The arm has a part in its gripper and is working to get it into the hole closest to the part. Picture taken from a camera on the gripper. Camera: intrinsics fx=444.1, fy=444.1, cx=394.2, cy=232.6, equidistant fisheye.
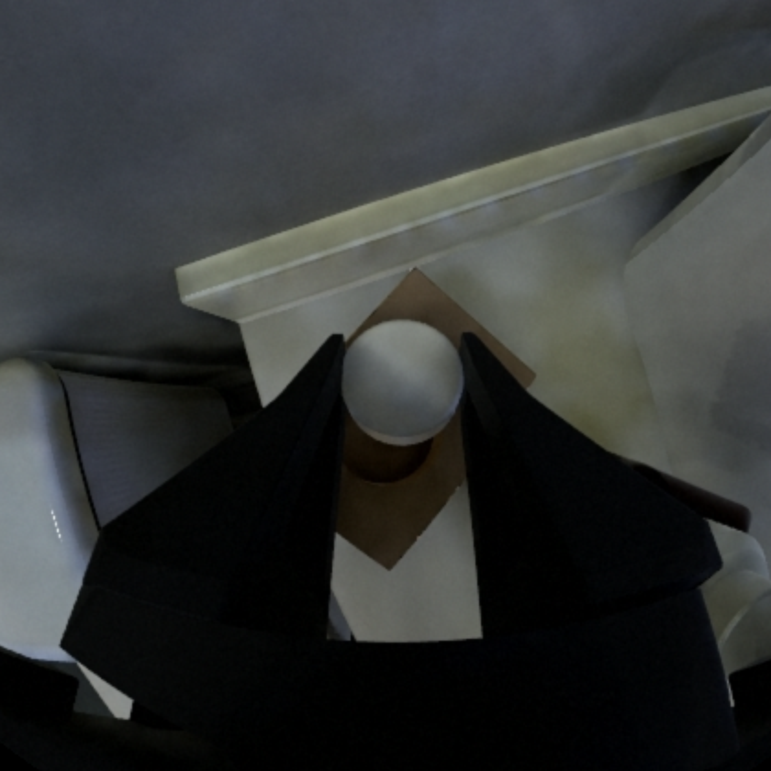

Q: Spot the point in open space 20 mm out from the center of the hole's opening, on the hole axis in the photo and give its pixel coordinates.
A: [407, 431]
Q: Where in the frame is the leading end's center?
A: [402, 390]
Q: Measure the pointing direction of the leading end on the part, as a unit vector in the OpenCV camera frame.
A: [0.02, 0.57, 0.82]
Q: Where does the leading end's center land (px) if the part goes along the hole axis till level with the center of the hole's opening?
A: [386, 395]
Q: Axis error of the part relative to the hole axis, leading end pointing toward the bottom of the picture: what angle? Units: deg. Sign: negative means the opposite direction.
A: 9
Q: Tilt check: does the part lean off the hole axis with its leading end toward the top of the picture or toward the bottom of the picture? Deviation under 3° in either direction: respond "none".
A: down
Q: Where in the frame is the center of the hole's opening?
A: [389, 431]
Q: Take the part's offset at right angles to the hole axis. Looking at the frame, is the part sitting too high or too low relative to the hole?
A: Too high
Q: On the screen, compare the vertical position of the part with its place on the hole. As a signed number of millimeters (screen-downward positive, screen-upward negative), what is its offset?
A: -11 mm
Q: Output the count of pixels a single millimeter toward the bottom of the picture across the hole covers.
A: 3.2
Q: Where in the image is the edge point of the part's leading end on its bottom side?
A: [402, 445]
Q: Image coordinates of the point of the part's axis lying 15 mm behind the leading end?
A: [401, 374]
